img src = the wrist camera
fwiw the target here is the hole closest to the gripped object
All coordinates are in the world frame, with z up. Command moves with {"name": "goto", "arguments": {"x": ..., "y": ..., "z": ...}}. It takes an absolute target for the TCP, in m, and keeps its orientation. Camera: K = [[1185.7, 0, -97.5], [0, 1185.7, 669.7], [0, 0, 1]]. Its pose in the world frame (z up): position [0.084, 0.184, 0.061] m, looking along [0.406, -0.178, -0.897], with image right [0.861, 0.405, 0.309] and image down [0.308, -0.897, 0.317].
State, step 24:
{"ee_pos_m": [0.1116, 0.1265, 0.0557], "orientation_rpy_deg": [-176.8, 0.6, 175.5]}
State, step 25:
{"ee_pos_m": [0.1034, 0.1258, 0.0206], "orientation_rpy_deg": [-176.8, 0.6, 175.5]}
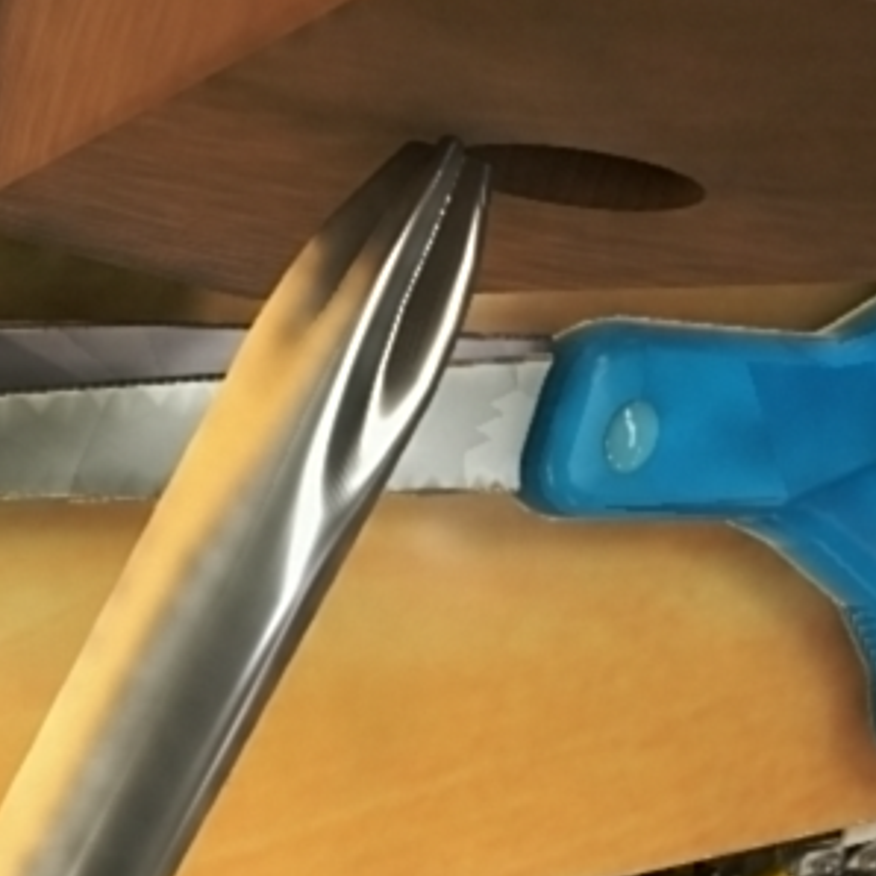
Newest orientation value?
[-176.8, 0.6, 175.5]

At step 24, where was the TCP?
[0.1116, 0.1265, 0.0557]

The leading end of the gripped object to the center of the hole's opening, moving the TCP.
{"name": "goto", "arguments": {"x": 0.1079, "y": 0.1273, "z": 0.0207}}
